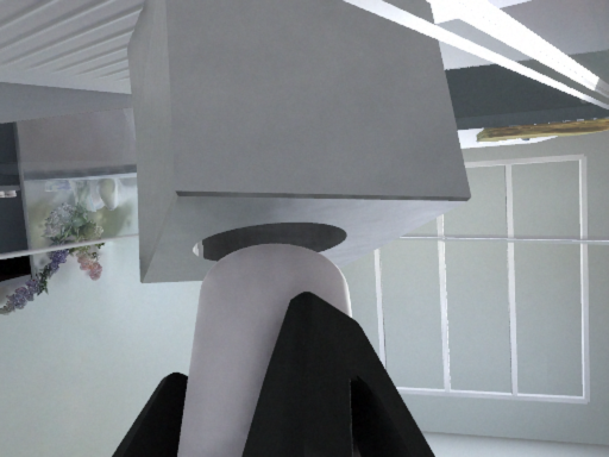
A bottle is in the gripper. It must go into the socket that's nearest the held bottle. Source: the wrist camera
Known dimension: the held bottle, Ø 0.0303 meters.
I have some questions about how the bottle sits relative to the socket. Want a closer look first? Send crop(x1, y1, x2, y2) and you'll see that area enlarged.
crop(150, 160, 410, 420)
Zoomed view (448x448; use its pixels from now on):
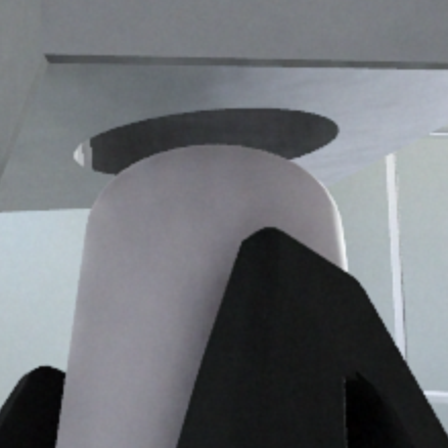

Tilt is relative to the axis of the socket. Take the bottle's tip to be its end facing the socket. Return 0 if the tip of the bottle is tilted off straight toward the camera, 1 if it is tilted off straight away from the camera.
1

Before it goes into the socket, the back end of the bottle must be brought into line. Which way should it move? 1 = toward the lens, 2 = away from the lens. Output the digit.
2

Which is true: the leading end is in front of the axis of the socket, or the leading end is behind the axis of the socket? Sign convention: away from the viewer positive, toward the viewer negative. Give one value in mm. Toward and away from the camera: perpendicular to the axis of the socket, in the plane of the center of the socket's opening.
-0.2

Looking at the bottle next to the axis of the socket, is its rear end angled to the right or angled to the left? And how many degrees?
left, 4 deg

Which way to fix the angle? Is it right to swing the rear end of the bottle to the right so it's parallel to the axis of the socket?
yes
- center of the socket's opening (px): (208, 147)
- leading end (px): (215, 226)
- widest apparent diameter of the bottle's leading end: 249 px
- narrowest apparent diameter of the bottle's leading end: 163 px
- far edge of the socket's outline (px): (211, 174)
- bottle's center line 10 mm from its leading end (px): (215, 294)
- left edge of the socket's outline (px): (75, 160)
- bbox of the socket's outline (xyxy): [74, 107, 339, 177]
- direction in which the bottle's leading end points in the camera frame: [-0.04, -0.68, 0.73]
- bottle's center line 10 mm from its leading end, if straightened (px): (223, 310)
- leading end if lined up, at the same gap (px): (216, 226)
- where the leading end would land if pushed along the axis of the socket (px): (207, 146)
